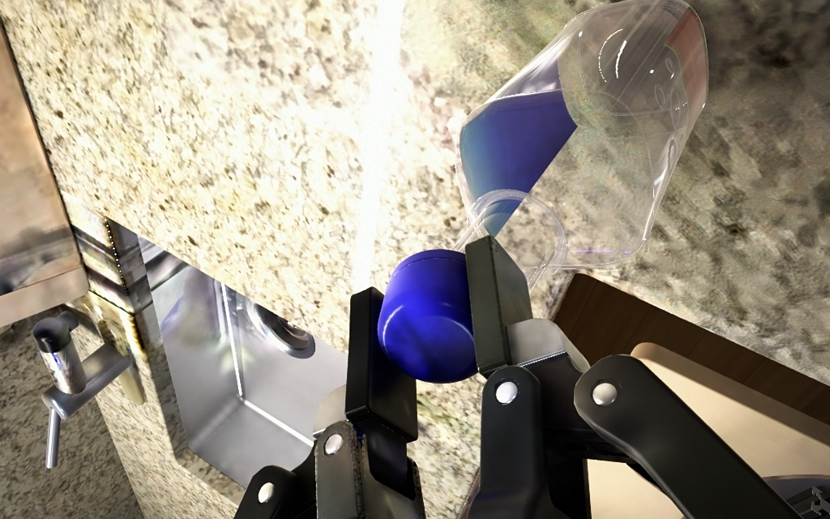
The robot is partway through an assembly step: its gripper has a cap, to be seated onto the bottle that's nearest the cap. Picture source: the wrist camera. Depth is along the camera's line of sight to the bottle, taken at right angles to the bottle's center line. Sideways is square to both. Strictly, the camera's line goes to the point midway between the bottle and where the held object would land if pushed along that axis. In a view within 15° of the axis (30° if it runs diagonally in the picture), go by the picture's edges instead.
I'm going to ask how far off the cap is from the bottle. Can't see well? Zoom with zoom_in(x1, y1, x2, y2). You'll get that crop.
zoom_in(320, 180, 570, 430)
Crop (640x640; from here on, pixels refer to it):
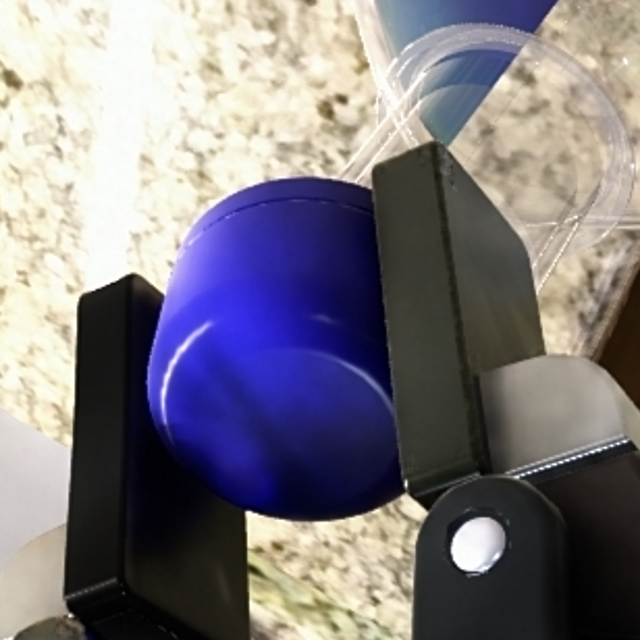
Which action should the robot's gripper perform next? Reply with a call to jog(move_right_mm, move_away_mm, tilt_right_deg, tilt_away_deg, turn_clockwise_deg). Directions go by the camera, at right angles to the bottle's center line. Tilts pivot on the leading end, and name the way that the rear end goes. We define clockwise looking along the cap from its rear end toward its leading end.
jog(6.4, -2.8, -17, 15, 0)
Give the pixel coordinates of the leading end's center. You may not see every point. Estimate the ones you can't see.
x=316, y=298
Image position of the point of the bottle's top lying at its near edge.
x=481, y=180
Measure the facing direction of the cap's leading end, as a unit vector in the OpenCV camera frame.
[0.14, -0.55, 0.82]
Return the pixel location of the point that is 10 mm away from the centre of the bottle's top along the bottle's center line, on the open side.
x=388, y=305
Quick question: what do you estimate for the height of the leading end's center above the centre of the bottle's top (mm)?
13 mm
